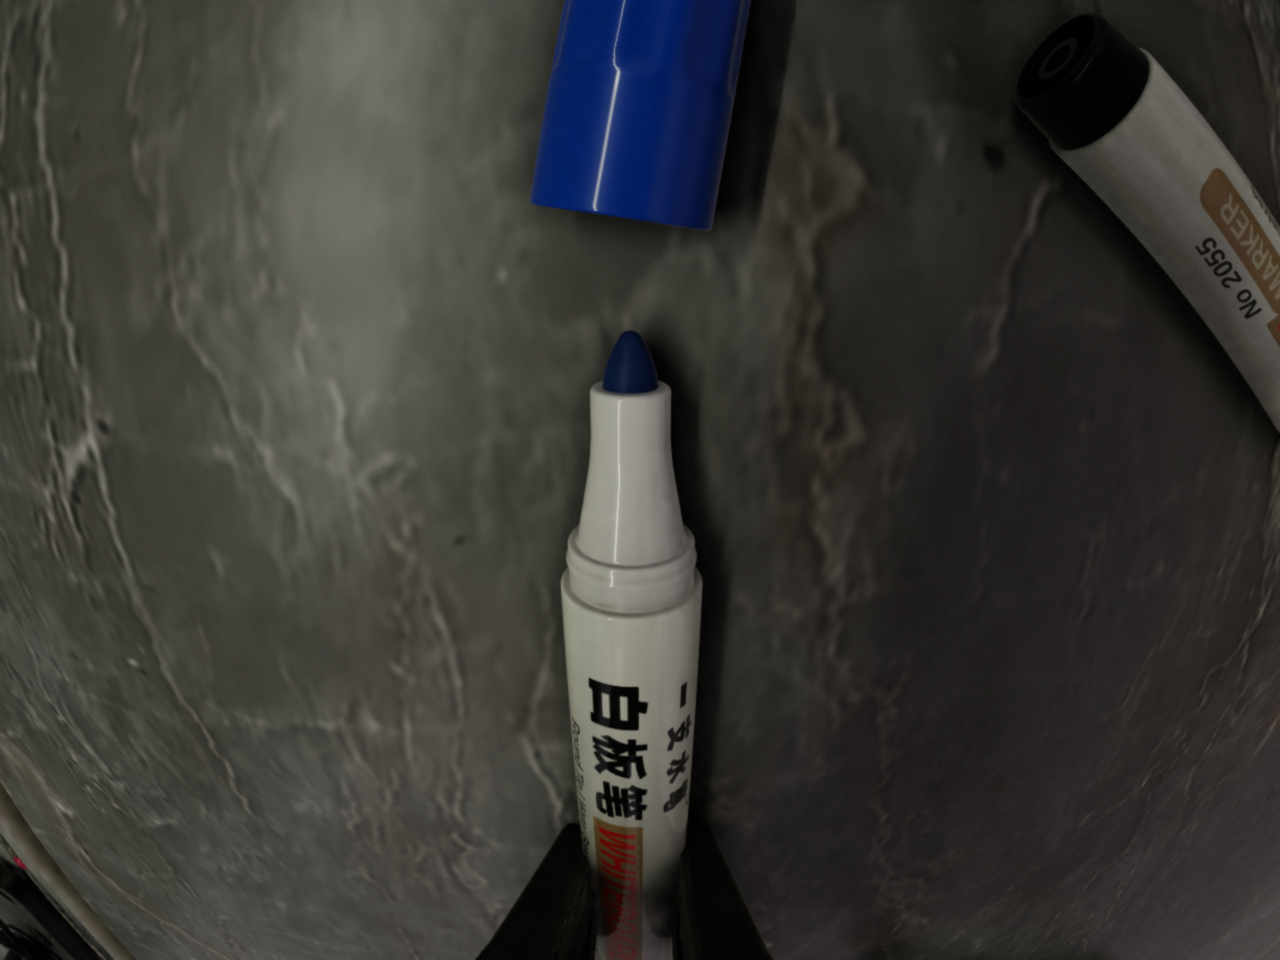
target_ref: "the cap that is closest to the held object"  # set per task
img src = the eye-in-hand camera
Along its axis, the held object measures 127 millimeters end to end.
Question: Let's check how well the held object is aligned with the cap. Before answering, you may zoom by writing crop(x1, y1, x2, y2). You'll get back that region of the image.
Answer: crop(430, 130, 920, 620)
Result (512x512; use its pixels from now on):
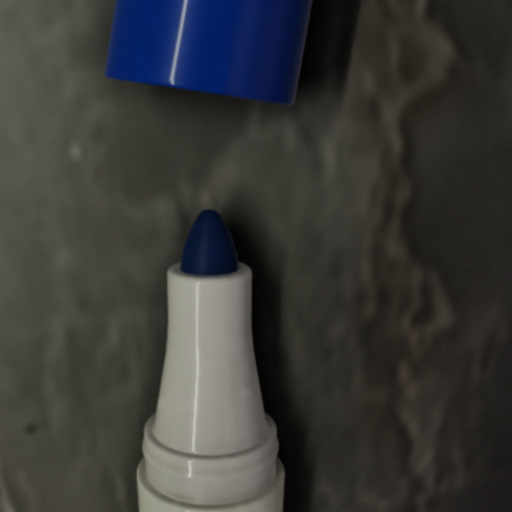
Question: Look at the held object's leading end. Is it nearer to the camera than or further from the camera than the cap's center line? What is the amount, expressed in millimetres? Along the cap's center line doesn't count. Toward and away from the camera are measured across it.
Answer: Hard to tell from this view: somewhere between 4.0 mm nearer and 9.0 mm further. A closer look or another angle would help.
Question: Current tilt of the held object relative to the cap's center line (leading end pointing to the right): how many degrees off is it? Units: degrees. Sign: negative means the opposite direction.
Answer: -9
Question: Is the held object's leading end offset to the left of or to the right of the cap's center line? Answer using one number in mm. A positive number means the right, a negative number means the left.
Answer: 2.2
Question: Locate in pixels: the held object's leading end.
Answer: [209, 209]
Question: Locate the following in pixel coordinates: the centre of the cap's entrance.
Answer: [199, 89]
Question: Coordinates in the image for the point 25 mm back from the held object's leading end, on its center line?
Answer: [210, 480]
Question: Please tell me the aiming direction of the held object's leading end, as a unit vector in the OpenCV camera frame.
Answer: [0.00, -0.92, -0.39]
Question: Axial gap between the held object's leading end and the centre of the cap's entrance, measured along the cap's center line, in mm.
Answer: 9.3 mm
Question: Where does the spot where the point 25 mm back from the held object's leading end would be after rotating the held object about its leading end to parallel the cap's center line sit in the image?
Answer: [168, 474]
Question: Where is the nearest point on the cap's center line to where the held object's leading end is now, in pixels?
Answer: [180, 210]
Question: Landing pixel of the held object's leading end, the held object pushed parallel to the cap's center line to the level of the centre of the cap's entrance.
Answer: [228, 93]
